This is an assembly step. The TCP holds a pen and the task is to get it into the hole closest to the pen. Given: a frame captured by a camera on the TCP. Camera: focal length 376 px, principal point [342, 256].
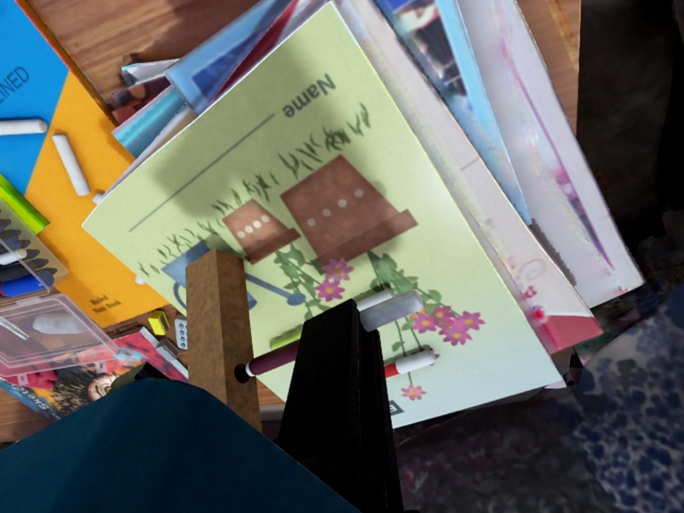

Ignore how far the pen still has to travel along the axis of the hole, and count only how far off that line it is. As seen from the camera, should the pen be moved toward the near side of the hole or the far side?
near
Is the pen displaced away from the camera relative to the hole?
Yes
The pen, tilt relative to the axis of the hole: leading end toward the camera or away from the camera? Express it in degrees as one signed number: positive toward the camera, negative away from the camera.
4
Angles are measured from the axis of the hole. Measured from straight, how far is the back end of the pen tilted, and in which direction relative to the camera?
4°, away from the camera
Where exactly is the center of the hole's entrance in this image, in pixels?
[242, 373]
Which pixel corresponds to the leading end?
[248, 370]
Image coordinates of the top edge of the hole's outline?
[238, 363]
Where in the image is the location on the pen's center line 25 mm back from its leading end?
[291, 351]
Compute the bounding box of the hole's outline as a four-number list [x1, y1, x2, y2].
[234, 363, 249, 383]
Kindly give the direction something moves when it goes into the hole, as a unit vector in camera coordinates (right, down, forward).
[-0.81, 0.42, 0.41]
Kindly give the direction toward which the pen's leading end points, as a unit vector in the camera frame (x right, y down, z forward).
[-0.84, 0.42, 0.35]
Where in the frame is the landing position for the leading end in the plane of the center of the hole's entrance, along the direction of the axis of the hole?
[244, 371]
